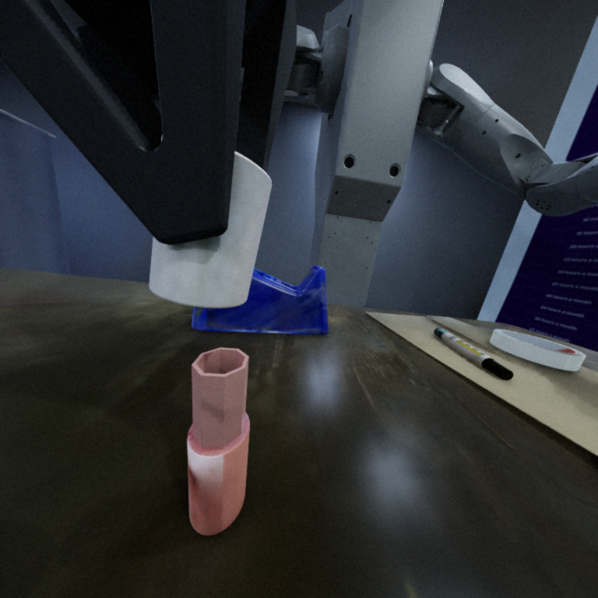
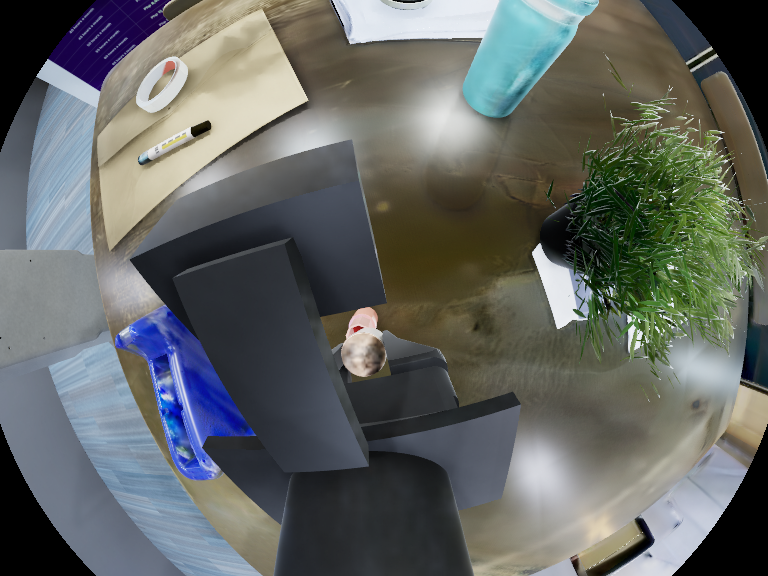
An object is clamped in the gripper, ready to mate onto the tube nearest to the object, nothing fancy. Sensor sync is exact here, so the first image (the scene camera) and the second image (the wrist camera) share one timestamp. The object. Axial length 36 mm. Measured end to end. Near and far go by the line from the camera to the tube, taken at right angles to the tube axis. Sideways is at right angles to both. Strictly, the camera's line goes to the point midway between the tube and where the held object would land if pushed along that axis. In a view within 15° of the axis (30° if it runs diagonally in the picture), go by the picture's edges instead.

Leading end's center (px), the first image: [203, 292]
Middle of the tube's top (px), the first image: [222, 360]
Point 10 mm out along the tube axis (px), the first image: [222, 337]
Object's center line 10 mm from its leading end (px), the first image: [208, 260]
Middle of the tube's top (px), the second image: [358, 336]
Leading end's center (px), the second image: [369, 346]
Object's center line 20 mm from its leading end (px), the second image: [366, 350]
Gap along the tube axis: 0.029 m
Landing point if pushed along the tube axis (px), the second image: [371, 335]
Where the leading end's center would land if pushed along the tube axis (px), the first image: [203, 375]
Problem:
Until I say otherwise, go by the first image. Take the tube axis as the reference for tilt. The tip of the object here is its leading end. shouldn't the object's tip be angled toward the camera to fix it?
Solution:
yes
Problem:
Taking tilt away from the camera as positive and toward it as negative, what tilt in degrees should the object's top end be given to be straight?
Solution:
+3.9°
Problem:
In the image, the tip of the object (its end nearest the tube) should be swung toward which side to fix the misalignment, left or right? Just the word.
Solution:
right
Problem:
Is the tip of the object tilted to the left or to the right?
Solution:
The tip is tilted to the left.
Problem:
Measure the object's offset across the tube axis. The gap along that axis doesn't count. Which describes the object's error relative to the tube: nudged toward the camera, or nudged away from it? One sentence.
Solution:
It's nudged toward the camera.
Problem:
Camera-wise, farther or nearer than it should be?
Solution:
Nearer
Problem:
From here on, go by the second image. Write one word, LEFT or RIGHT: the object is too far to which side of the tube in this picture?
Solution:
RIGHT
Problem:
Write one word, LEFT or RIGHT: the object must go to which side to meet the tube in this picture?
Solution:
LEFT
